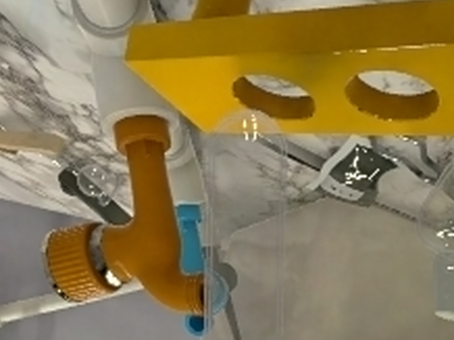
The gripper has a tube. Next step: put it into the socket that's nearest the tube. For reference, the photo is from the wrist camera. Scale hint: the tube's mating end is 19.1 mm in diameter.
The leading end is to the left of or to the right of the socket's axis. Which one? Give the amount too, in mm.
left, 5 mm
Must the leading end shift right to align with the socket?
yes
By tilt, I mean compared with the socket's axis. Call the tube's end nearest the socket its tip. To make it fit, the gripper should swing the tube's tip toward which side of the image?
Right
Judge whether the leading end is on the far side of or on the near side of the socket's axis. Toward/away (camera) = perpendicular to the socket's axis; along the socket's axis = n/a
near side
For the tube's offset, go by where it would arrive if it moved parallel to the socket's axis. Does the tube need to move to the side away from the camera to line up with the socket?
Yes
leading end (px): (249, 112)
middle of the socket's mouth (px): (273, 99)
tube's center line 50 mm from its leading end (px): (243, 315)
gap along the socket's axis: 8 mm
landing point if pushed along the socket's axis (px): (255, 82)
